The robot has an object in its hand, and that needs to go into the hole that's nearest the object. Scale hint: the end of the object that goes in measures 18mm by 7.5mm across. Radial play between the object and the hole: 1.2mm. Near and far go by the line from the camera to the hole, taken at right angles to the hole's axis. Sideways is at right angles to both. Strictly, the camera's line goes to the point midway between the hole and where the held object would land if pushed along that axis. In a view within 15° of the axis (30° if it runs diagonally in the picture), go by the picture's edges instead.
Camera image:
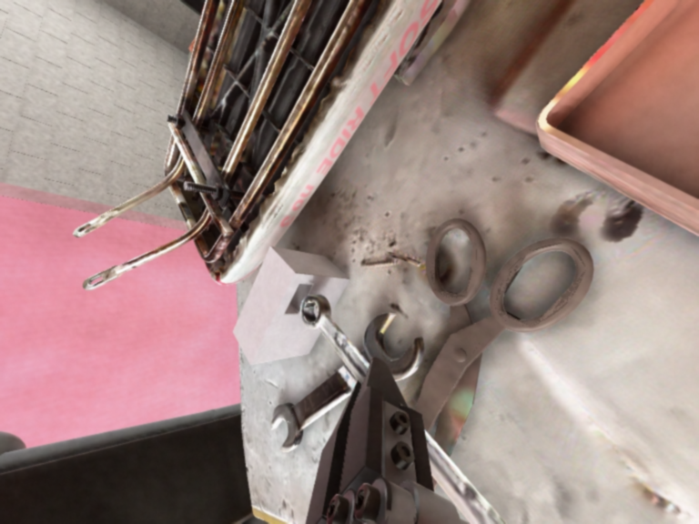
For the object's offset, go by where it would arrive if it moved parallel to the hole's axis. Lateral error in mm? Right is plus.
2.9 mm

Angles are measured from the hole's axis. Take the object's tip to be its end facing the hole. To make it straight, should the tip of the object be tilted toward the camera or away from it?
The tip should be tilted 2.2° away from the camera.

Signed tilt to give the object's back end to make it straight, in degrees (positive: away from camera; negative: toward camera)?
-2.2°

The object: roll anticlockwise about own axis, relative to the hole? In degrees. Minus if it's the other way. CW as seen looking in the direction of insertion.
6.0

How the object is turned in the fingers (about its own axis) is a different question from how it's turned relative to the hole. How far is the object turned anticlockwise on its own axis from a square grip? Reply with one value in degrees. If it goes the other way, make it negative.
6.0
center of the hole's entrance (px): [298, 299]
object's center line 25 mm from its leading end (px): [332, 331]
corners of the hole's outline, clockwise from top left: [299, 283], [312, 284], [298, 313], [284, 313]
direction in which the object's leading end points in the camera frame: [-0.61, -0.54, 0.58]
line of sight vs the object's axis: 54.4 degrees
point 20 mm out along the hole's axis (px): [317, 321]
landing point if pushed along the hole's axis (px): [303, 296]
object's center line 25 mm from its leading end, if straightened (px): [332, 330]
